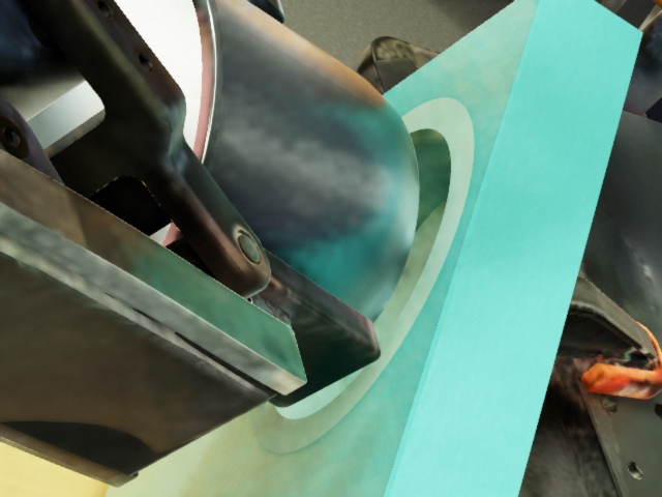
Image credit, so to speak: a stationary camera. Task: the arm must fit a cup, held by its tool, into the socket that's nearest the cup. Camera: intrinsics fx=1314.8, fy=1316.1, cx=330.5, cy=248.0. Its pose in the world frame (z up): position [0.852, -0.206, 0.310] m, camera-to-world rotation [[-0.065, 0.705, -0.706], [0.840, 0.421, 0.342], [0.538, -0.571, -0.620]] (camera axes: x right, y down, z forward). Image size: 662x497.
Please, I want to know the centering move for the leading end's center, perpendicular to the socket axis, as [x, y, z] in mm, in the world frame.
[-0.6, 0.0, -7.3]

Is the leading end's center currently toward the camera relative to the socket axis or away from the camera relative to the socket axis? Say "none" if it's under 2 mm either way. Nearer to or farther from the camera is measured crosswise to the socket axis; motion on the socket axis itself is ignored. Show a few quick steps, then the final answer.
Leading end at [327, 227], socket at [355, 270]
Gap along the axis ≈ 11.6 mm
Pushed straight in, it lands at [374, 252]
Its miss has a component of 8.6 px toward the camera
Scale that way ≈ 1.64 px/mm
Offset = 8.6 / 1.64 = 5.2 mm
So: Toward

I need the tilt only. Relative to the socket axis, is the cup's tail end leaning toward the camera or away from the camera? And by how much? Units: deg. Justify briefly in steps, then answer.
If it were straight, the cup would be seen about 72° from end-on
It's seen about 53° from end-on
Its tail end leans 72 - 53 = 19° toward the camera, so its leading end points away from the camera
So: 19 deg toward

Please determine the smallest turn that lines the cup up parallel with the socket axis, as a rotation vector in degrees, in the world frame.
[5, 0, -21]

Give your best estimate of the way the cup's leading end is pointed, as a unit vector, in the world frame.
[-0.32, 0.94, -0.08]
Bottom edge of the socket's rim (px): [278, 412]
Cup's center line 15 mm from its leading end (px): [267, 209]
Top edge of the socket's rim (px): [431, 128]
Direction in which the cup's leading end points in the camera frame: [0.77, 0.22, 0.60]
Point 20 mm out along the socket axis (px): [273, 226]
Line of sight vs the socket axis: 70 deg
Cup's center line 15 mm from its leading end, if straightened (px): [263, 192]
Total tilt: 22 deg
